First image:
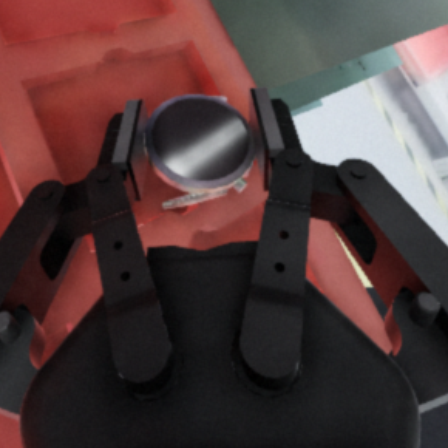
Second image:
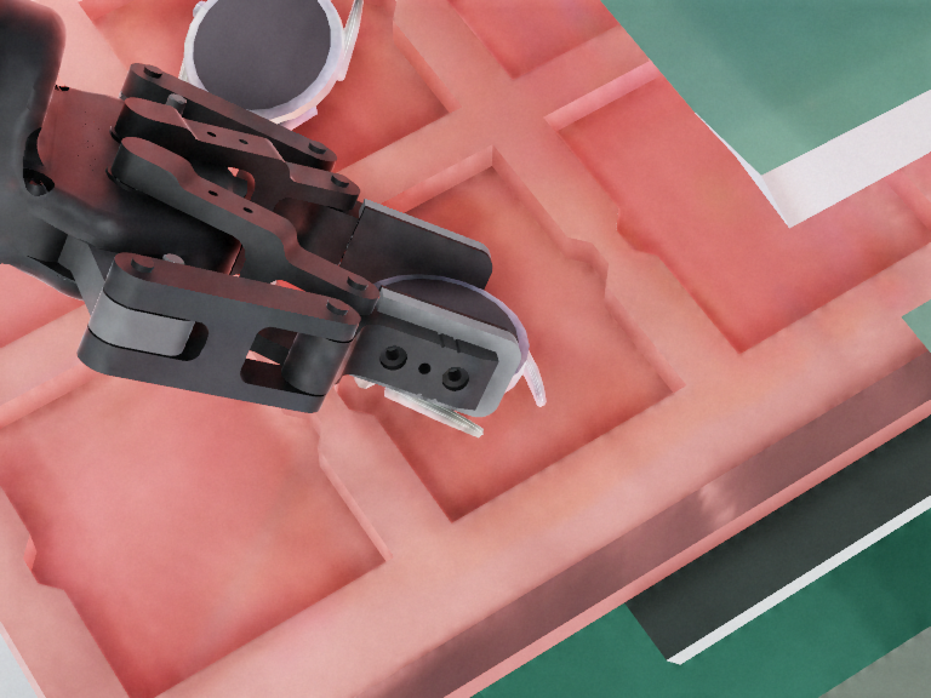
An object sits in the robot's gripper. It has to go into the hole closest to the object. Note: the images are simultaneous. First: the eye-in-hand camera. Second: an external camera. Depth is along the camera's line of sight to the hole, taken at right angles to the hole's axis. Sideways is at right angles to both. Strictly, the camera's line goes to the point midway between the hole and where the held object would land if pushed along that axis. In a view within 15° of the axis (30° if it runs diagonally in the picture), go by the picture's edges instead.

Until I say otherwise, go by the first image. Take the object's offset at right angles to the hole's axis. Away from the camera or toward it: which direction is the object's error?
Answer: Away from the camera.

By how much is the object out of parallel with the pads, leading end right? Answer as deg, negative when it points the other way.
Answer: -12.7

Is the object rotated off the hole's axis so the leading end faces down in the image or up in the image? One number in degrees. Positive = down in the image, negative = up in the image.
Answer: 22.8

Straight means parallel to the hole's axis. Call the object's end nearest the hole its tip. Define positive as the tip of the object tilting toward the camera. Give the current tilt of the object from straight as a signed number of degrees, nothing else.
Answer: -7.4

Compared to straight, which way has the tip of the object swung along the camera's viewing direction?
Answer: Away from the camera
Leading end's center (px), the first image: [196, 149]
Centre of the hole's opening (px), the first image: [150, 126]
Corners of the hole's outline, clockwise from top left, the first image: [15, 71], [188, 32], [261, 171], [95, 264]
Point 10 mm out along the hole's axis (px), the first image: [159, 119]
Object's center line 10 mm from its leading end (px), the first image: [200, 136]
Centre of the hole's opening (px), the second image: [473, 324]
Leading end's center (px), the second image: [432, 360]
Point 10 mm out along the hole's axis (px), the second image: [473, 304]
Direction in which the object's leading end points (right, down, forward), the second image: [-0.20, 0.76, 0.61]
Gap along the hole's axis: 11.8 mm
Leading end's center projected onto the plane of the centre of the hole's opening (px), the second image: [432, 382]
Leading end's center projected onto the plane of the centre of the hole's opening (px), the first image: [184, 157]

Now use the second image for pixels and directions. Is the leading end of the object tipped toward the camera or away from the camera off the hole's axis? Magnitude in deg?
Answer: Toward, 21.2°

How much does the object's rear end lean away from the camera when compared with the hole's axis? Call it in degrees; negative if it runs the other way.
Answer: 21.2
